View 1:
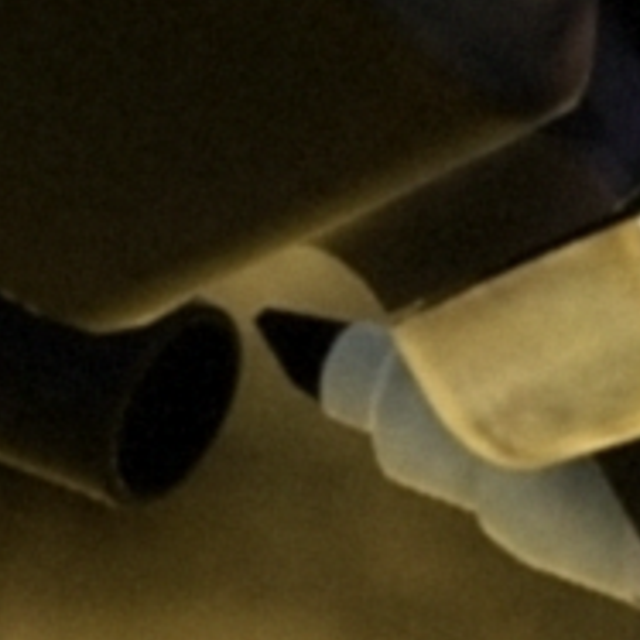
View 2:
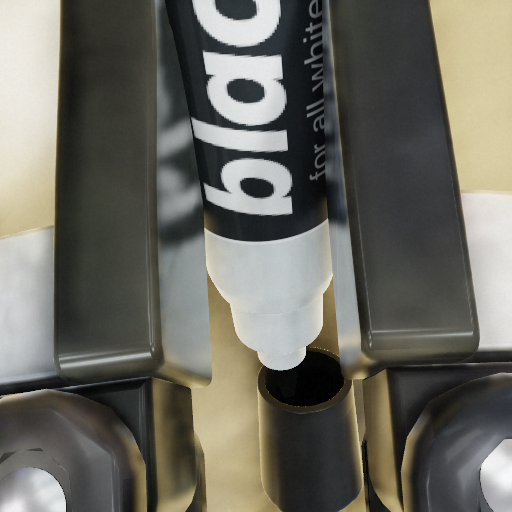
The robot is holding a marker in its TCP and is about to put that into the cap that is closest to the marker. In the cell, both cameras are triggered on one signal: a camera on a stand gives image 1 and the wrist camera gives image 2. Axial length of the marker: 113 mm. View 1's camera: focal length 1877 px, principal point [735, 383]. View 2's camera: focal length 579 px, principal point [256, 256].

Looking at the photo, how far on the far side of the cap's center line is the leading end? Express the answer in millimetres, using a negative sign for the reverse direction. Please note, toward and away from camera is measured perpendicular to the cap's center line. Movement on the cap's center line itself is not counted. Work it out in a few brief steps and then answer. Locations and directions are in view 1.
View 1: leading end at [262, 330], cap at [177, 409]
View 2: leading end at [286, 389], cap at [304, 376]
Let g be the gap along the axis, d the offset away from view 1's camera, and s the offset downward in view 1
s ≈ -7.4 mm
In view 1 it looks 2.6 mm out along the axis: 0.88 g + 0.47 d + 0.01 s = 2.6
In view 2 it looks -2.7 mm across the axis (right is positive): -0.76 d + 0.65 s = -2.7
Solving: g = 4.5 mm, d = -2.8 mm
Answer: -2.8
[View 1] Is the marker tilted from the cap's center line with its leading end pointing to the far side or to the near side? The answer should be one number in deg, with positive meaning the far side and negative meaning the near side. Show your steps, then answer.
If it were straight, the marker would be seen about 63° from end-on
It's seen about 59° from end-on
Its back end leans 63 - 59 = 4° to the near side, so its leading end points to the far side
Answer: 4
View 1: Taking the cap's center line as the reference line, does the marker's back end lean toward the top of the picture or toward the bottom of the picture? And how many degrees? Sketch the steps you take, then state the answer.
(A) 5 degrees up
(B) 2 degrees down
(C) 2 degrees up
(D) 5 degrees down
Leading end at [262, 330]
10 mm back along its center line: [388, 372]
If it were straight, that would be at [386, 386]
The difference has a component of 12.5 px toward the top of the picture
At about 14.96 px/mm, that's 12.5 / 14.96 = 0.8 mm
Its back end leans asin(0.8 / 10) = 5° that way, so its leading end points toward the bottom of the picture
Answer: A
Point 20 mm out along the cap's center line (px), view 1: [421, 524]
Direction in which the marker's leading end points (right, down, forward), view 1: [-0.91, -0.29, 0.29]
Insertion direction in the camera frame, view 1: [-0.89, -0.38, 0.23]
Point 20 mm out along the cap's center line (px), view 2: [296, 273]
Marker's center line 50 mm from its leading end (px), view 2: [250, 46]
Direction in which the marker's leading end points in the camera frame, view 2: [0.10, 0.80, 0.59]
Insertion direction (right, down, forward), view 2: [0.10, 0.86, 0.50]
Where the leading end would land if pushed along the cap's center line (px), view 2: [288, 411]
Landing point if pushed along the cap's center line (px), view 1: [207, 305]
